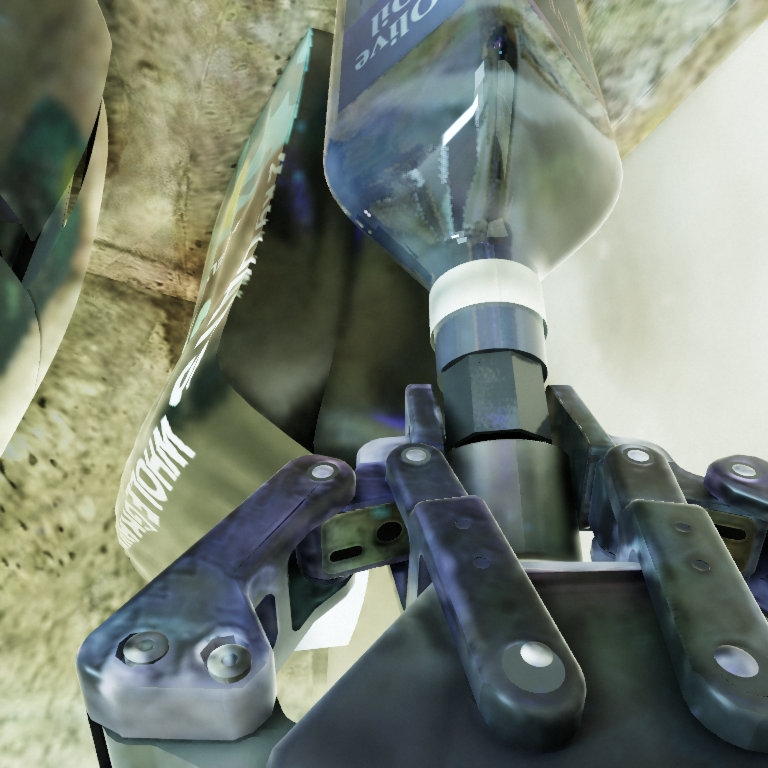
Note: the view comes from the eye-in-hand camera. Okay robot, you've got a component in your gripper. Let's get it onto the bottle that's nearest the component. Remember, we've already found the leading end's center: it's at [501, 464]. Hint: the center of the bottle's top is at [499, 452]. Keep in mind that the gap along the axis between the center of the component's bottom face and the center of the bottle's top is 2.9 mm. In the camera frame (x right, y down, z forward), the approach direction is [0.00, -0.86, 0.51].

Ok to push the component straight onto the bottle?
No. Tilt the component's tail end 3 degrees toward the viewer, pivoting on its leading end. Then slide it straight on.
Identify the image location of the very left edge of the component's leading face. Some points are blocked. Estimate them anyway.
[435, 468]
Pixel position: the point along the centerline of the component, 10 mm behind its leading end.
[504, 504]
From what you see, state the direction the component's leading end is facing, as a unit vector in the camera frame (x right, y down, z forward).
[0.01, -0.89, 0.46]
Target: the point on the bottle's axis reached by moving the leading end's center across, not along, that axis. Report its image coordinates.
[500, 463]
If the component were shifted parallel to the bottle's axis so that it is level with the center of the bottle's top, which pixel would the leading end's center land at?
[500, 453]
